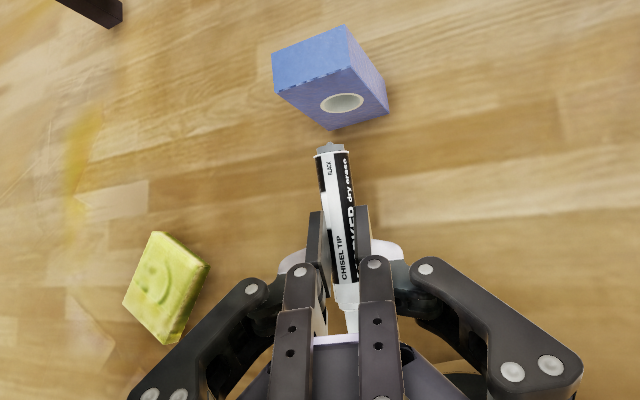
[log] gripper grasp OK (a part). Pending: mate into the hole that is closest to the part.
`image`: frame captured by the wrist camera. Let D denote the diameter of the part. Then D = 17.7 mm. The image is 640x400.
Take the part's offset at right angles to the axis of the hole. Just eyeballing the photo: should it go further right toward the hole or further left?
It should go further right.
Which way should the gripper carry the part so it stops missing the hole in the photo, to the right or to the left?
It should carry it to the right.
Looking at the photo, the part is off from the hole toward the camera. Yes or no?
Yes
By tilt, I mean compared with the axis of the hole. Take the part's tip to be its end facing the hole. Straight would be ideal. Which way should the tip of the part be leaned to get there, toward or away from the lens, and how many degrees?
Away from the lens, 10°
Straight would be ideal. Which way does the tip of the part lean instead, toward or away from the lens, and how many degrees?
Toward the lens, 10°
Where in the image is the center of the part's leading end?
[329, 141]
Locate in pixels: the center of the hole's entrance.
[341, 103]
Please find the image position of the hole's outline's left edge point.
[323, 106]
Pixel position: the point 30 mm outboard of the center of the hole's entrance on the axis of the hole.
[349, 158]
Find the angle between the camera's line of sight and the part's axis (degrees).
80°
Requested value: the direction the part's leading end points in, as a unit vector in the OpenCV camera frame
[-0.14, -0.99, 0.03]
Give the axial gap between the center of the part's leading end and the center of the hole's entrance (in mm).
21.2 mm
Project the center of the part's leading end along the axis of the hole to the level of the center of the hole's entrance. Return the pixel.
[324, 102]
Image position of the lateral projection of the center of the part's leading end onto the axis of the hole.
[347, 142]
